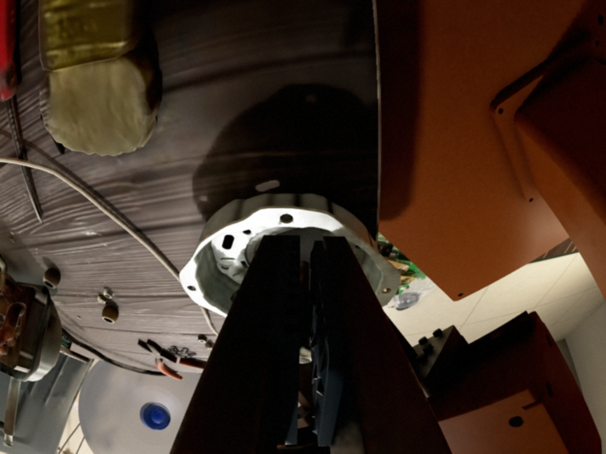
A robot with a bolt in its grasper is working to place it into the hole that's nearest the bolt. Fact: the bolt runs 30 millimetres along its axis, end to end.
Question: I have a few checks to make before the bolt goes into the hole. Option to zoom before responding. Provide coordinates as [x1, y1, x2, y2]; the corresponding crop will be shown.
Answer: [190, 200, 380, 390]
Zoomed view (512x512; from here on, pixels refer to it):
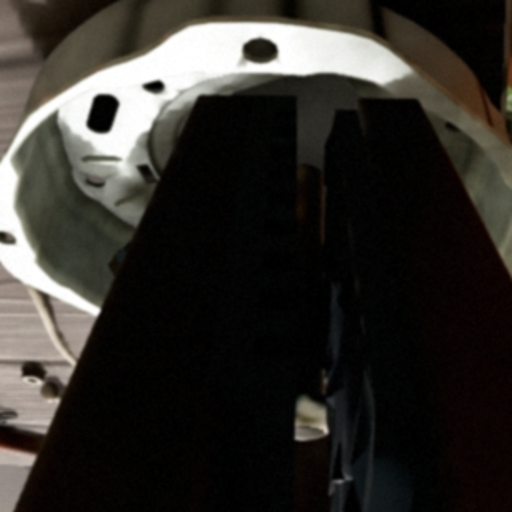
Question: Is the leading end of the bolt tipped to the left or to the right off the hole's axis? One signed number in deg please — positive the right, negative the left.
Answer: 1
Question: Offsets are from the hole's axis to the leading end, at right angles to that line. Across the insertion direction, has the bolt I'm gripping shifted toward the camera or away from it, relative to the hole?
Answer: It has shifted away from the camera.
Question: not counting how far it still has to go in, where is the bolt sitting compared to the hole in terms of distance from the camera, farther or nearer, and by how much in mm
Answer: farther, 2 mm
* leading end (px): (304, 171)
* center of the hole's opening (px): (260, 50)
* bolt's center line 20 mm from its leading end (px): (302, 334)
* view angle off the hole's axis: 44°
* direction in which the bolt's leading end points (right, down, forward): [0.01, -0.72, 0.69]
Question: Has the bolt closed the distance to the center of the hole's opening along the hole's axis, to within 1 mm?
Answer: no
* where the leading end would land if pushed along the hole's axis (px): (303, 61)
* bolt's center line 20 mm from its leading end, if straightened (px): (305, 334)
